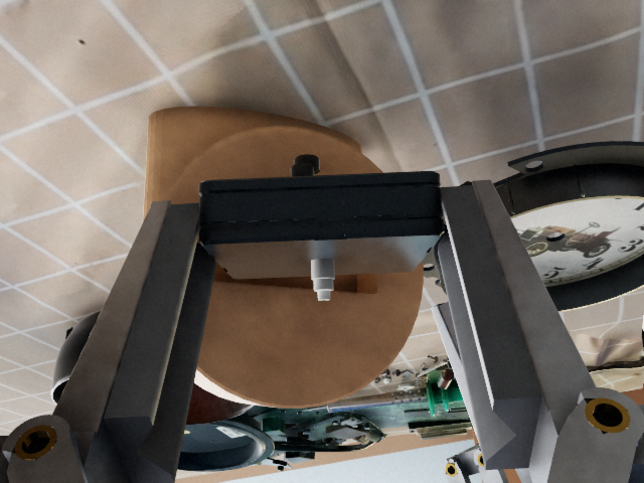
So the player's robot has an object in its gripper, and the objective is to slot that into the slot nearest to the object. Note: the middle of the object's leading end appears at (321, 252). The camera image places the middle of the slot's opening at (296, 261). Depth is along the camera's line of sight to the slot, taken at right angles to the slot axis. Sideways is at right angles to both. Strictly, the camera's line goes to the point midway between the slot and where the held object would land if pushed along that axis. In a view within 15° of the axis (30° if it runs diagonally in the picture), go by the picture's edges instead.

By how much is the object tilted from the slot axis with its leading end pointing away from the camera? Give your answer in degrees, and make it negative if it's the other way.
17

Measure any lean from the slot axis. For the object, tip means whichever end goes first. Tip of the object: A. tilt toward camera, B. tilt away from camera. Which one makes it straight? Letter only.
A

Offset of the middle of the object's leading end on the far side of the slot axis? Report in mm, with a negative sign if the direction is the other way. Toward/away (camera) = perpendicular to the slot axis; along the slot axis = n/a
2.3

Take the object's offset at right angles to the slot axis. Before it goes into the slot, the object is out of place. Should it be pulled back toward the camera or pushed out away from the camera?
Pulled back

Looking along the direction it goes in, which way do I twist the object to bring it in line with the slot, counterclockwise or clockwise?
Twist it 4° clockwise.

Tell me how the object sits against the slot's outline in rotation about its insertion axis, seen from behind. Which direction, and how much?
Counterclockwise, 4 degrees

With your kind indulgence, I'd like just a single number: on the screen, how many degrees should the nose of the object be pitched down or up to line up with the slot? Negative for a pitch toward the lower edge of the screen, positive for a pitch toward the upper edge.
+10°

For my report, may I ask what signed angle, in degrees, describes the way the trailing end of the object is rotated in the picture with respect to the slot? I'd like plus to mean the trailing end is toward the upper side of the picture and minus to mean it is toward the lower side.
+10°
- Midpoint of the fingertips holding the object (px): (323, 215)
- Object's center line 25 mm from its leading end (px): (321, 235)
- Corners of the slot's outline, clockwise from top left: (209, 225), (378, 243), (377, 294), (205, 280)
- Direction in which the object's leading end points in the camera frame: [0.00, 0.20, 0.98]
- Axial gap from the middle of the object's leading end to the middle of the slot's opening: 17.6 mm
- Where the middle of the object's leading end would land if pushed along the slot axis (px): (304, 261)
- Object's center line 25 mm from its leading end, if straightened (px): (352, 235)
